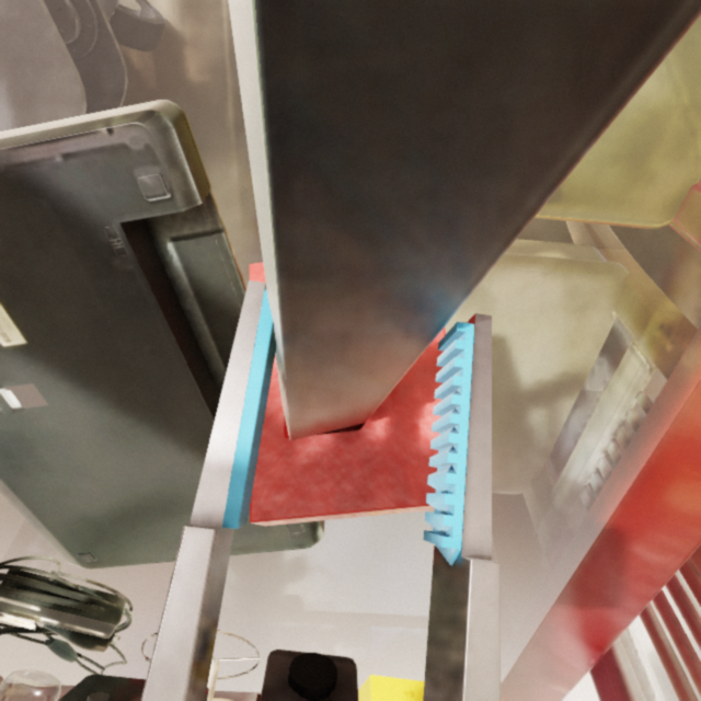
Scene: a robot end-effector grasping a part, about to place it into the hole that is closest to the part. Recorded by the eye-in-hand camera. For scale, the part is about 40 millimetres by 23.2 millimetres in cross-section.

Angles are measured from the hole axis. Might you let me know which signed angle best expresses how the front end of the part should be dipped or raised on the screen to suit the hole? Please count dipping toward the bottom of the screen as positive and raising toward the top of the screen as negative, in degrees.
+5°
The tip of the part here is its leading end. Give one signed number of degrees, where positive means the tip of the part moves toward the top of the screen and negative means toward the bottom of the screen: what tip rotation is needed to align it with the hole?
-5
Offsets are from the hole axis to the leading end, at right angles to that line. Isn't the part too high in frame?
No
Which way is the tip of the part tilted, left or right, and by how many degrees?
Left, 14 degrees
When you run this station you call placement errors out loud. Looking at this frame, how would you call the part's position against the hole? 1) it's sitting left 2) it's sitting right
2
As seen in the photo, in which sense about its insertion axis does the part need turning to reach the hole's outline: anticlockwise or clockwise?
clockwise
